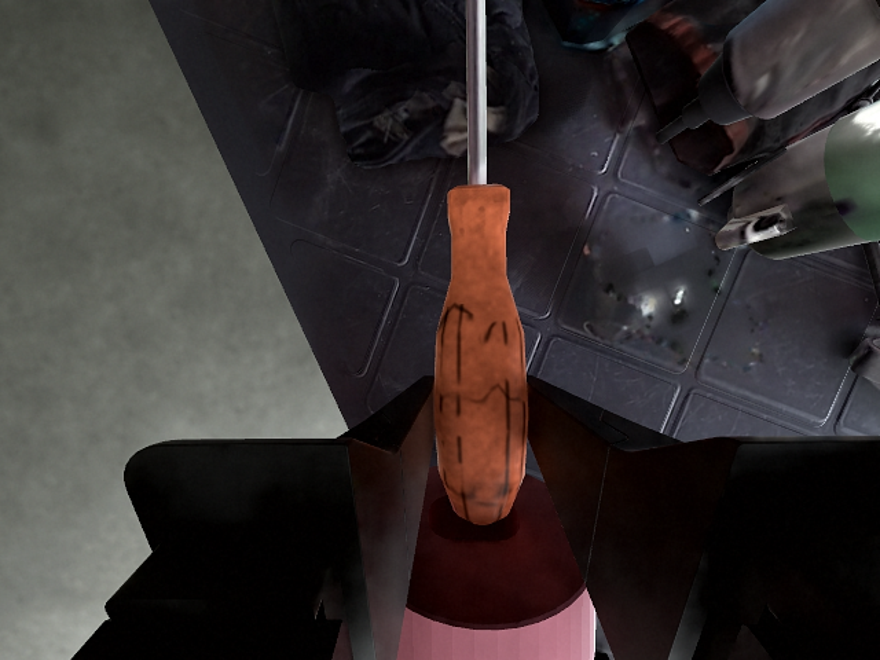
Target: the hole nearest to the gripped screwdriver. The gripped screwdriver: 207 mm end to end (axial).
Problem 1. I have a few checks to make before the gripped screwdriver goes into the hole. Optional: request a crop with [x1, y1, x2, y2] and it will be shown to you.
[310, 240, 700, 630]
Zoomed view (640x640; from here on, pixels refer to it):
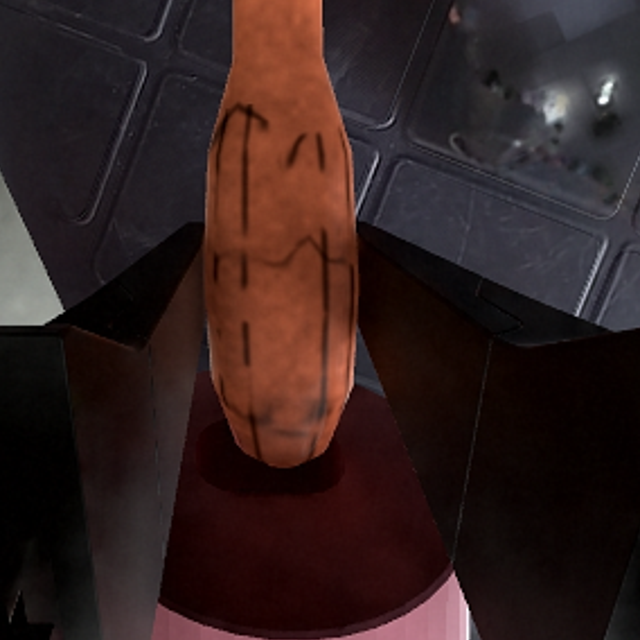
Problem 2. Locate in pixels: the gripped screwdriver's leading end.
x=281, y=449
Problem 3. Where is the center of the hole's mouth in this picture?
x=268, y=451
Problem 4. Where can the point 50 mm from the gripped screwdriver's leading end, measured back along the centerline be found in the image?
x=279, y=222
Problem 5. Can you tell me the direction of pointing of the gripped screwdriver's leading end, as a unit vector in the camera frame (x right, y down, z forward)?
[0.02, 0.99, 0.11]
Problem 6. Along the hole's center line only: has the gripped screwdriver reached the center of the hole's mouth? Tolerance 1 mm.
Yes
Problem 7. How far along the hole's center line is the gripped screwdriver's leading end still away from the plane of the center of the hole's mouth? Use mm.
1.0 mm
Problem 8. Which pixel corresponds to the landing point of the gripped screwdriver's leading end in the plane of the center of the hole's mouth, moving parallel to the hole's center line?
x=281, y=454
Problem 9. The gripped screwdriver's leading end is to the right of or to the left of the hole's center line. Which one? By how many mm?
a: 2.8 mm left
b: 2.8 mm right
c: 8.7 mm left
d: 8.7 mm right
b
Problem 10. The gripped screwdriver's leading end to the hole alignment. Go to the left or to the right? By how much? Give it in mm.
Left, 2.8 mm
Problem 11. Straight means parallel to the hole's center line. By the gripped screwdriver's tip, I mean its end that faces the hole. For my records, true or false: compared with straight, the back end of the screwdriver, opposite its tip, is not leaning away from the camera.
True
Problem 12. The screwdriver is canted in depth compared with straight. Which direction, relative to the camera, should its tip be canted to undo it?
Toward the camera
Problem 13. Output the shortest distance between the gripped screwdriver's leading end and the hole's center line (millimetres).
2.8 mm
